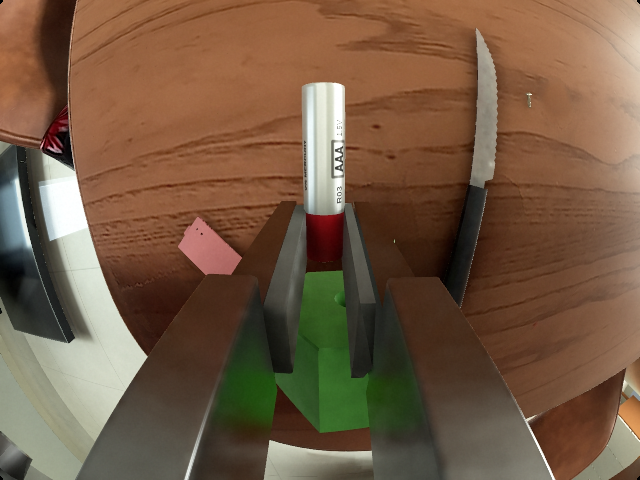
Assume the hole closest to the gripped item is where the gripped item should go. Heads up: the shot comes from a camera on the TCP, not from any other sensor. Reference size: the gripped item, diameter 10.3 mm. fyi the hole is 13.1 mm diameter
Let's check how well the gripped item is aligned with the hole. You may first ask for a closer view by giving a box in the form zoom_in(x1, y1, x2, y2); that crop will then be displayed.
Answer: zoom_in(140, 100, 410, 370)
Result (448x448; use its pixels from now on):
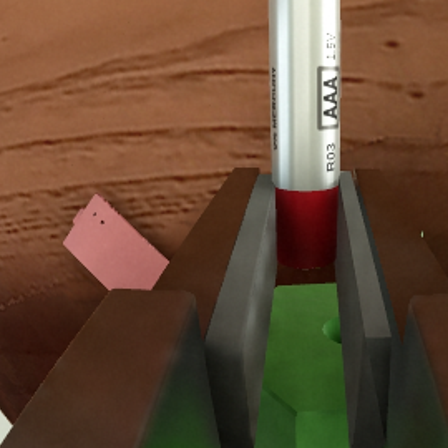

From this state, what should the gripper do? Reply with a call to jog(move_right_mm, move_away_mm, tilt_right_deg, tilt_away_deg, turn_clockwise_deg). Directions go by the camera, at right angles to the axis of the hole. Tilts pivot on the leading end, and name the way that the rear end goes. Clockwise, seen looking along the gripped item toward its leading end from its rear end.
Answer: jog(9.2, 7.5, 0, 5, 0)
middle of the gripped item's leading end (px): (305, 263)
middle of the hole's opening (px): (357, 329)
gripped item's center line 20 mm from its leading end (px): (305, 139)
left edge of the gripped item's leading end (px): (274, 262)
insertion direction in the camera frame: [0.01, 0.96, 0.27]
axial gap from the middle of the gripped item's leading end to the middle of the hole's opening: 15.9 mm
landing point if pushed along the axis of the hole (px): (306, 348)
